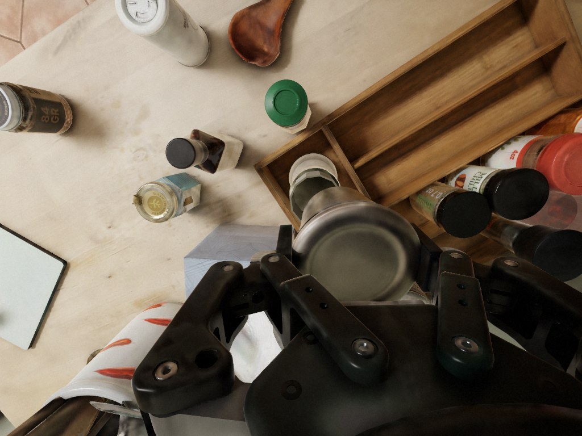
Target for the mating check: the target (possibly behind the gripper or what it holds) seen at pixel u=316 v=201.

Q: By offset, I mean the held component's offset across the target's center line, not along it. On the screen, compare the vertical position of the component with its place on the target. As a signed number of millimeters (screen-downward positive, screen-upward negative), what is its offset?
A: +6 mm
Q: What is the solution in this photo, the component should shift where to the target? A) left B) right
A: A
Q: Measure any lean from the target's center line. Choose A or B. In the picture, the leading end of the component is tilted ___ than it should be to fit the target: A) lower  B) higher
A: B
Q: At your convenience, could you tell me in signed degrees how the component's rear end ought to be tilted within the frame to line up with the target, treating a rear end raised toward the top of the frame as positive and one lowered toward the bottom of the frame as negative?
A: +7°
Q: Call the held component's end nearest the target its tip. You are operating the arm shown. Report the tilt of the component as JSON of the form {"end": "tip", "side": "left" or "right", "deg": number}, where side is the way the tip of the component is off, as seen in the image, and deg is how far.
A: {"end": "tip", "side": "left", "deg": 3}
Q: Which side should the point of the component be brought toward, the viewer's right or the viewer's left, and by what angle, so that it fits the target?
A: The viewer's right, 3°
